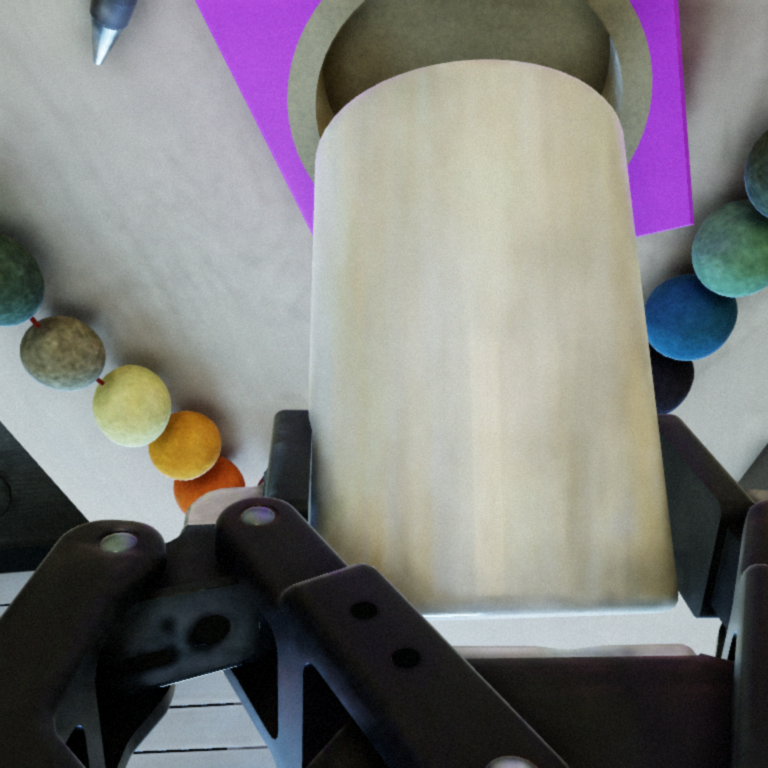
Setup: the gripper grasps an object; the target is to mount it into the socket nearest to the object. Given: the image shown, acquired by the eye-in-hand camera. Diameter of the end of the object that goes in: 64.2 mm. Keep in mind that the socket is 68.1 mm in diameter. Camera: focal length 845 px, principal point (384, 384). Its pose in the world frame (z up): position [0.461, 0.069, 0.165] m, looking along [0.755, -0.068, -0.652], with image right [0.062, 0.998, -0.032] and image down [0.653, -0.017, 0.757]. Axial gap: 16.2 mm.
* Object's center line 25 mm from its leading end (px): (473, 263)

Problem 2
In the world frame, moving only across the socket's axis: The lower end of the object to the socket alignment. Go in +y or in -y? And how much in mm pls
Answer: +y, 0.6 mm

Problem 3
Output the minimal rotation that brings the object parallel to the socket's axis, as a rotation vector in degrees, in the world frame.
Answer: [1, -23, 0]

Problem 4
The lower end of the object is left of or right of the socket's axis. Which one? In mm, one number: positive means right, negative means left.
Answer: -0.5
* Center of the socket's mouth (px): (467, 116)
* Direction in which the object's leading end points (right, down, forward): [-0.02, -0.95, 0.30]

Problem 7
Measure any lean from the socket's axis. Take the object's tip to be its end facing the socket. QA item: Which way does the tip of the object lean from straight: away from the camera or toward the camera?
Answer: The tip leans 23° toward the camera.

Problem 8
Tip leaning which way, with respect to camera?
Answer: Toward the camera.
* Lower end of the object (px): (467, 154)

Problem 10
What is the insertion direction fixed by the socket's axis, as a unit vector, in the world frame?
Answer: [0.00, 0.00, -1.00]

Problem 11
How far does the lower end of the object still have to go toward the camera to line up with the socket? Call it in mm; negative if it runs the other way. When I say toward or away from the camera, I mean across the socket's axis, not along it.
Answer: -0.9

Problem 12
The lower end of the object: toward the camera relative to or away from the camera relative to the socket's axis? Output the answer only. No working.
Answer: Toward
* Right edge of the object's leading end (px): (620, 141)
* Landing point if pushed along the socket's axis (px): (464, 112)
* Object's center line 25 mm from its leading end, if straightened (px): (471, 231)
